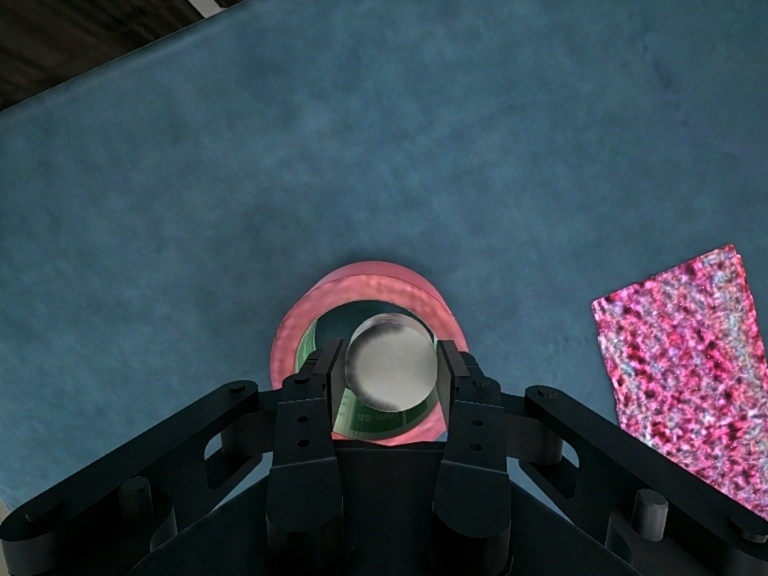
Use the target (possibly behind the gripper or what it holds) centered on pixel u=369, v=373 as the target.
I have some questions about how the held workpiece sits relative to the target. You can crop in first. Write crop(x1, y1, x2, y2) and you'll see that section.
crop(170, 120, 560, 510)
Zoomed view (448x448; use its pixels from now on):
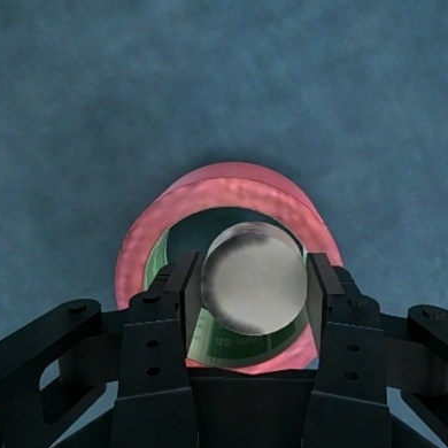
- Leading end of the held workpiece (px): [254, 268]
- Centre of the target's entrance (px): [229, 291]
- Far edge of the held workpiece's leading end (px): [250, 313]
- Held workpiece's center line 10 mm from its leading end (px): [253, 277]
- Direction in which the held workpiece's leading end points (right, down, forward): [0.02, -0.19, 0.98]
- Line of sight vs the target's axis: 25 deg
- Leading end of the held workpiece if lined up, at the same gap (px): [228, 296]
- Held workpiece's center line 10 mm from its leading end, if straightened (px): [254, 278]
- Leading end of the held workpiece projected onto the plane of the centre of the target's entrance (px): [254, 263]
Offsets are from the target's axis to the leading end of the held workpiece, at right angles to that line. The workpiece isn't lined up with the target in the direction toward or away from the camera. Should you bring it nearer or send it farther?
Farther
